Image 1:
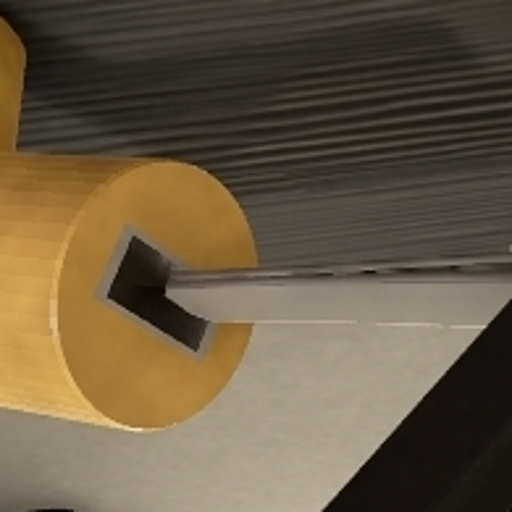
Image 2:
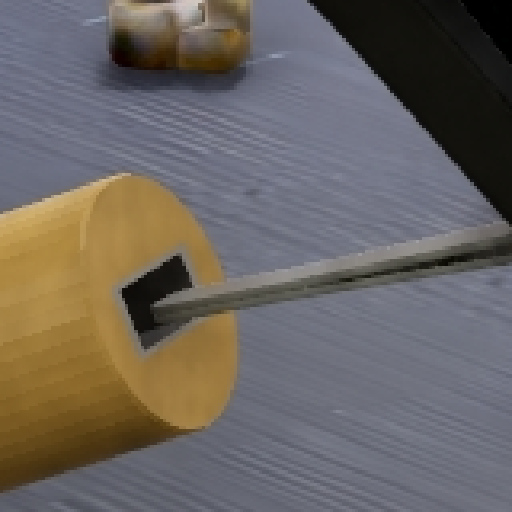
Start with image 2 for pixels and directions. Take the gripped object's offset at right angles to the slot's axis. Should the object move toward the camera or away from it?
away
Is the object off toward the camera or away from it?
toward
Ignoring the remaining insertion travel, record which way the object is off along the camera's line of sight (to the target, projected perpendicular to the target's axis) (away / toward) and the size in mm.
Toward, 1 mm
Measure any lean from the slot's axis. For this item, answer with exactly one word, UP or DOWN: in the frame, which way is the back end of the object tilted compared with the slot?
DOWN
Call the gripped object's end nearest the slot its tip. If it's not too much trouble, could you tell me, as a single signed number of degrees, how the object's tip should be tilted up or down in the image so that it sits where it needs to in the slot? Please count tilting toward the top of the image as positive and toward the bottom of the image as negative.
-6.1°
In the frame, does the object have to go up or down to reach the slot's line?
It has to go up in the frame.
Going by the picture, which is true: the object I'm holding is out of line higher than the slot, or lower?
lower
